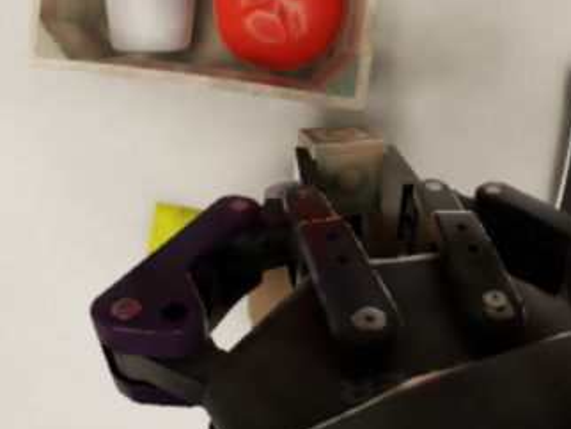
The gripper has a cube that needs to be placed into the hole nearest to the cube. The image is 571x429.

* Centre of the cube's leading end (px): (338, 202)
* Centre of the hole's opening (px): (331, 224)
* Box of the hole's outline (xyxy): [293, 209, 376, 241]
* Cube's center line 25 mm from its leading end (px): (340, 143)
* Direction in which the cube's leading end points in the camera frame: [0.04, 0.98, 0.19]
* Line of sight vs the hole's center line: 67 deg
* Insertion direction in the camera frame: [0.04, 0.98, 0.18]
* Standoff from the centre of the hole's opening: 6.4 mm
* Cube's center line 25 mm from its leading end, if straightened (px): (339, 143)
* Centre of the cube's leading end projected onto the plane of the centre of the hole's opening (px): (338, 216)
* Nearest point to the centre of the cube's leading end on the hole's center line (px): (332, 209)

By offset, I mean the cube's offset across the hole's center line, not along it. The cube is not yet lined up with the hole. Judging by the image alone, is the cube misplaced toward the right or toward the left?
Toward the right

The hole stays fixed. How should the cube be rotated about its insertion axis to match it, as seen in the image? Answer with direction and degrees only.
clockwise 9 degrees

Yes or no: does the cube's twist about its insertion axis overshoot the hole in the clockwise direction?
No

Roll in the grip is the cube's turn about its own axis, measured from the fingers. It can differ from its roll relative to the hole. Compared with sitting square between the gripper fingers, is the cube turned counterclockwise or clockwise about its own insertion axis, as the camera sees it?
Counterclockwise

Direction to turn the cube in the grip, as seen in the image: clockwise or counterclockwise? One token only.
clockwise

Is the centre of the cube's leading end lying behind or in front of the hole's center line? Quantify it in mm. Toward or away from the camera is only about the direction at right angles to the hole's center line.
Behind, 8.0 mm
